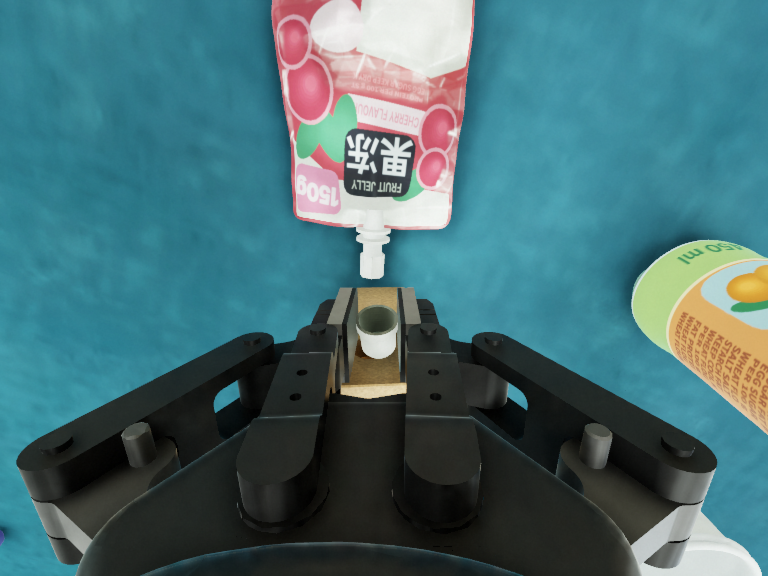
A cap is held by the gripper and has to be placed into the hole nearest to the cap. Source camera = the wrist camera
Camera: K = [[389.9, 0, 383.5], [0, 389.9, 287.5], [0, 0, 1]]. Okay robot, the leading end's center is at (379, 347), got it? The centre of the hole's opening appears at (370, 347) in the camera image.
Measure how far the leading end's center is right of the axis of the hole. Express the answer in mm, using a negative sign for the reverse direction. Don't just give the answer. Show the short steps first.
Leading end at (379, 347), hole at (370, 347)
Gap along the axis ≈ 1.9 mm
Pushed straight in, it lands at (378, 351)
Its miss has a component of 8.8 px right
Scale that way ≈ 2.35 px/mm
Offset = 8.8 / 2.35 = 3.7 mm
Final answer: 3.7
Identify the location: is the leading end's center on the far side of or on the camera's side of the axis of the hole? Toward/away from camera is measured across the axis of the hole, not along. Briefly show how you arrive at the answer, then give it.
Leading end at (379, 347), hole at (370, 347)
Gap along the axis ≈ 1.9 mm
Pushed straight in, it lands at (378, 351)
Its miss has a component of 3.4 px towards the camera
Scale that way ≈ 1.29 px/mm
Offset = 3.4 / 1.29 = 2.6 mm
Final answer: camera's side
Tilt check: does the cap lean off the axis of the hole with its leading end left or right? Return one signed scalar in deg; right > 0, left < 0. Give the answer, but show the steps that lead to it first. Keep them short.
Leading end at (379, 347)
10 mm back along its center line: (377, 331)
If it were straight, that would be at (379, 326)
The difference has a component of 1.6 px left
At about 2.45 px/mm, that's 1.6 / 2.45 = 0.7 mm
Its back end leans asin(0.7 / 10) = 4° that way, so its leading end points right
Final answer: 4
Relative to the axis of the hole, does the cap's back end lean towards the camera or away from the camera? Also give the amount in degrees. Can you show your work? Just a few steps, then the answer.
If it were straight, the cap would be seen about 57° from end-on
It's seen about 40° from end-on
Its back end leans 57 - 40 = 17° towards the camera, so its leading end points away from the camera
Final answer: towards, 17°
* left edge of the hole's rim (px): (350, 347)
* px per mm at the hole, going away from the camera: 1.3
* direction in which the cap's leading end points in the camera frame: [0.04, 0.75, 0.65]
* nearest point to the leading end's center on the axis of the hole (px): (370, 343)
